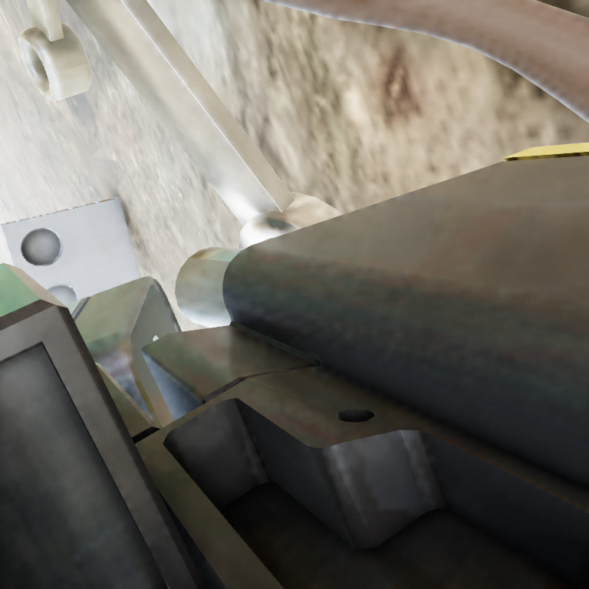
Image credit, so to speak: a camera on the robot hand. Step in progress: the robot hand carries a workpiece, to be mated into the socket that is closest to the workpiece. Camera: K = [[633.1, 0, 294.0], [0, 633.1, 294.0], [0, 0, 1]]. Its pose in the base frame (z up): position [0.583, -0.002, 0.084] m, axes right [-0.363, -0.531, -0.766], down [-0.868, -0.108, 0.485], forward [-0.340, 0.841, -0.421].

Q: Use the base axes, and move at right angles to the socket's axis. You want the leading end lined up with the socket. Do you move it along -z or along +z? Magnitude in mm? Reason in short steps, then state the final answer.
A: Move right ≈ -0.4 mm, along [-0.43, 0.00, -0.90]
Move toward the bottom of the picture ≈ -0.1 mm, along [-0.90, 0.00, 0.43]
z: -0.4 × -0.9 + -0.1 × 0.43 = 0.3 mm
Answer: 0.3 mm +z

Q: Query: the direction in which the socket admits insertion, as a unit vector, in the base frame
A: [0.00, 1.00, 0.00]
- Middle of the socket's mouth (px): (42, 247)
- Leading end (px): (211, 286)
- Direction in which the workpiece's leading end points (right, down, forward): [-0.60, -0.09, 0.80]
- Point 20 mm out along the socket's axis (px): (48, 248)

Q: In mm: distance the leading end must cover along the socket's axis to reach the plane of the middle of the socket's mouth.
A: Unclear from nearly end-on: probably 231 to 279 mm. A look from the side would help.
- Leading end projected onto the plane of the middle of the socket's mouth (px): (43, 247)
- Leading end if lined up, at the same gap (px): (210, 285)
